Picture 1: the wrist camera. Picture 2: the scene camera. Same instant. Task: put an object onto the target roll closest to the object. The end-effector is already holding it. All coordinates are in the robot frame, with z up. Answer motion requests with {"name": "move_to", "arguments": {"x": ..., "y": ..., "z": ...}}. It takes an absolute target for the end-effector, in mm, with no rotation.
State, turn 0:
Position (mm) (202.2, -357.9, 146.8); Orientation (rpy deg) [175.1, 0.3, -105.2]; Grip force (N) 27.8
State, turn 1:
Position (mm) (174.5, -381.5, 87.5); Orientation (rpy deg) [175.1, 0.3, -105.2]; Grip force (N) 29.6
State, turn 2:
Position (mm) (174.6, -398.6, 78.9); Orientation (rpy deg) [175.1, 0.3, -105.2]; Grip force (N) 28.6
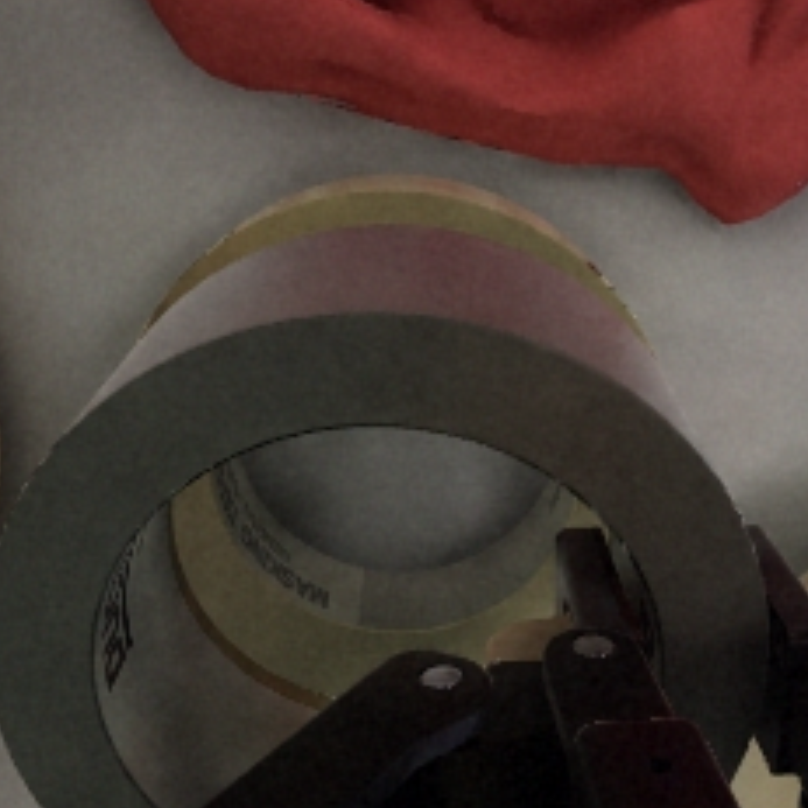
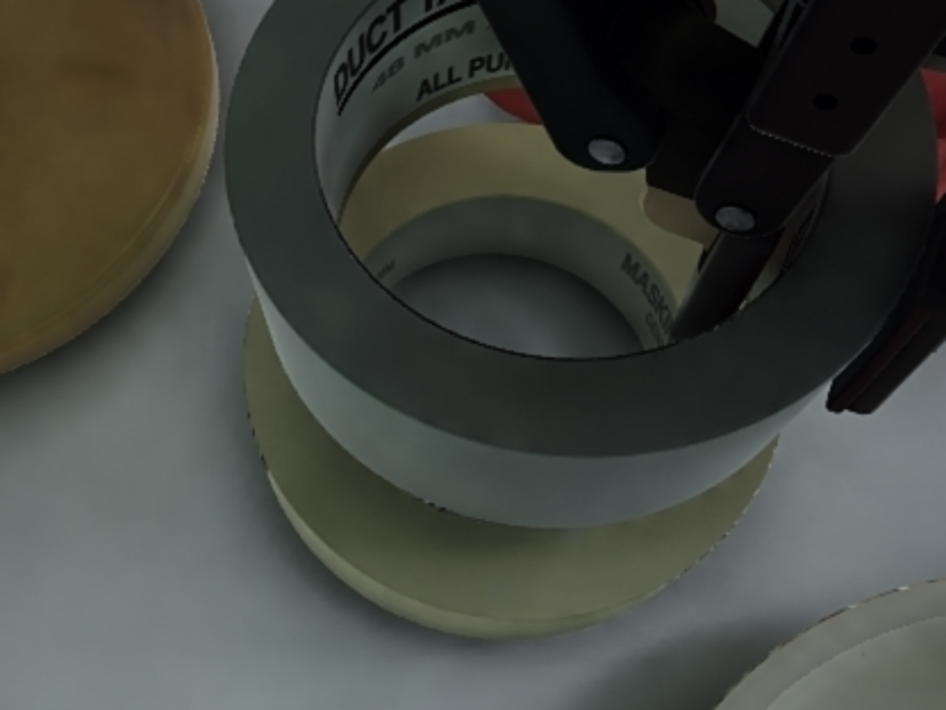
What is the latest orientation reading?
[175.1, 0.3, -105.2]
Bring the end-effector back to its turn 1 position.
{"name": "move_to", "arguments": {"x": 174.5, "y": -381.5, "z": 87.5}}
